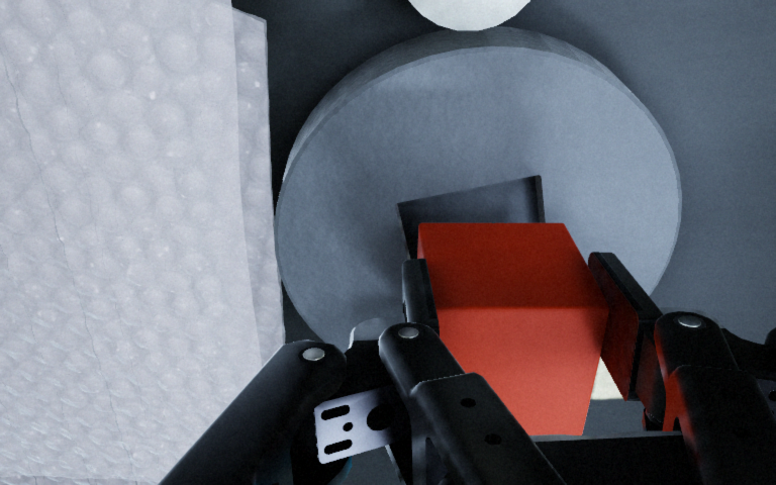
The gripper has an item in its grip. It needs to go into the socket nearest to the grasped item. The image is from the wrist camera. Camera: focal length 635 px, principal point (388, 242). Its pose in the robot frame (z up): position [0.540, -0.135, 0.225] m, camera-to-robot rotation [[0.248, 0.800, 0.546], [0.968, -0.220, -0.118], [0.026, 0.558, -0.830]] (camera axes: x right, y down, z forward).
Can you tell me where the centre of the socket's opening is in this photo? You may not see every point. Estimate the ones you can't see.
(476, 248)

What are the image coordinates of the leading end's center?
(485, 282)

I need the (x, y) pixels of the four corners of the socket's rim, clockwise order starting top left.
(394, 203), (541, 174), (551, 289), (421, 313)

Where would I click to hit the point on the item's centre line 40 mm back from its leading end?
(509, 367)

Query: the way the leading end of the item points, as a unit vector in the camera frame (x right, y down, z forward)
[-0.03, -0.50, 0.86]

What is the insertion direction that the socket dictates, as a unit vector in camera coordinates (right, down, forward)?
[-0.03, -0.56, 0.83]

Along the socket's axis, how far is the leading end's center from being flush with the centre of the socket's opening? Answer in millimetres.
11.9 mm

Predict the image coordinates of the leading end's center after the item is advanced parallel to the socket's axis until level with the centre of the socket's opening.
(479, 260)

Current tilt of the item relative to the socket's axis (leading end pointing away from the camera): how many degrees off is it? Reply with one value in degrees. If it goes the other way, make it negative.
3.7

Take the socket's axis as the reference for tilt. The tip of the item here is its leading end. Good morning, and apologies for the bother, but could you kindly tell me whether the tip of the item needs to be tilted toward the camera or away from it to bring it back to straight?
Toward

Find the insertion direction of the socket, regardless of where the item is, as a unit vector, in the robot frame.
[0.00, 0.00, -1.00]

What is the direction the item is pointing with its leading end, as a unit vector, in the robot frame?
[0.06, -0.02, -1.00]

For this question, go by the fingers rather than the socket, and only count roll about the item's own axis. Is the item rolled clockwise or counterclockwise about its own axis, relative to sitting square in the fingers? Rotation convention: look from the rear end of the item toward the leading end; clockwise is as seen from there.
clockwise

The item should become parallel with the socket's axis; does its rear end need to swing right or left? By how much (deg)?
left, 1.1 degrees

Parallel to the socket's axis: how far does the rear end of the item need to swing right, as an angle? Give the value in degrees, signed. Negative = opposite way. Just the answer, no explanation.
-1.1

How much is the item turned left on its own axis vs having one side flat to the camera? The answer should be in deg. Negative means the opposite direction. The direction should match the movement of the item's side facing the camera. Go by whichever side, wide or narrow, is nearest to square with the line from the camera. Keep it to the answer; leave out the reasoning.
-18.2

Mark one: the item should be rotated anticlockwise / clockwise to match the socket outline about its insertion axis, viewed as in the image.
anticlockwise

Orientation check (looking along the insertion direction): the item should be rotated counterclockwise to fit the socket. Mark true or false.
True

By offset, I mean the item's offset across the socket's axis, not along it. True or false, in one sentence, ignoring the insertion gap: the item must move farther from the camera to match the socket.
False, it must not move farther from the camera.
